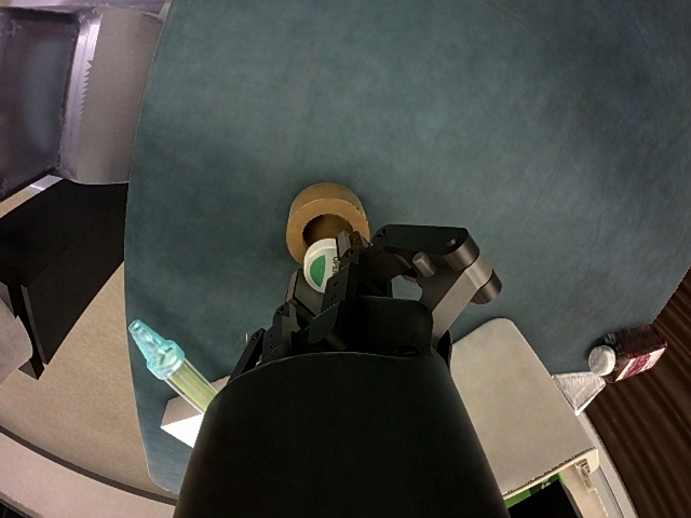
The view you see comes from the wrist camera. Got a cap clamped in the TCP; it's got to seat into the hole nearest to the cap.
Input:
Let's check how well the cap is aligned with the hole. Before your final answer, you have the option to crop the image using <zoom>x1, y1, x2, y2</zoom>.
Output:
<zoom>260, 180, 400, 320</zoom>
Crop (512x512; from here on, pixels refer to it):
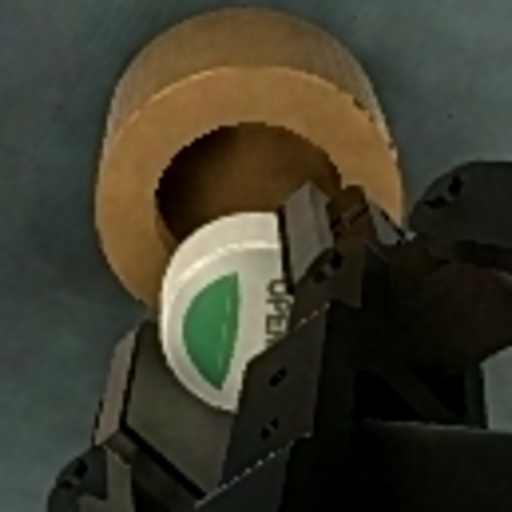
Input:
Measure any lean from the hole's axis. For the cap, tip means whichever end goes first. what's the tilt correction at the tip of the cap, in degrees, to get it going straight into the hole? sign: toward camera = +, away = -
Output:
+7.6°
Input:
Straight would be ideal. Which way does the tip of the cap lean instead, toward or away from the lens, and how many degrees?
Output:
Away from the lens, 7.6°
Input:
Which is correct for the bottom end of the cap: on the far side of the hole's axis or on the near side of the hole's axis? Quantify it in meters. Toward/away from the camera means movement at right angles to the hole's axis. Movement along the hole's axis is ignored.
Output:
0.0143 m to the far side
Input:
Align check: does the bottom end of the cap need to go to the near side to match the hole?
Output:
Yes
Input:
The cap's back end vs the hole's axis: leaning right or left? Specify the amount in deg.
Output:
0.3° left
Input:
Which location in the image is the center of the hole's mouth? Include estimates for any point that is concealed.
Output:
(250, 211)
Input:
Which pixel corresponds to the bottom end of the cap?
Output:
(254, 298)
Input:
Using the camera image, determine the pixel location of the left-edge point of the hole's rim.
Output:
(154, 220)
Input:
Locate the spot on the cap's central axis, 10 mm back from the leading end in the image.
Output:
(255, 322)
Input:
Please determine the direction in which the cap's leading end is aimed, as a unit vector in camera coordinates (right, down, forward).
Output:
[-0.07, -0.39, 0.92]
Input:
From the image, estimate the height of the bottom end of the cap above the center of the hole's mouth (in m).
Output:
0.0042
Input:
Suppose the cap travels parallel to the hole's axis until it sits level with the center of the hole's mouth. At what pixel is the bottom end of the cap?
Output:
(252, 285)
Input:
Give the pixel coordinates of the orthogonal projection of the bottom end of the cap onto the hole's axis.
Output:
(251, 223)
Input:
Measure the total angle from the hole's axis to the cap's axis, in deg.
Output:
7.6
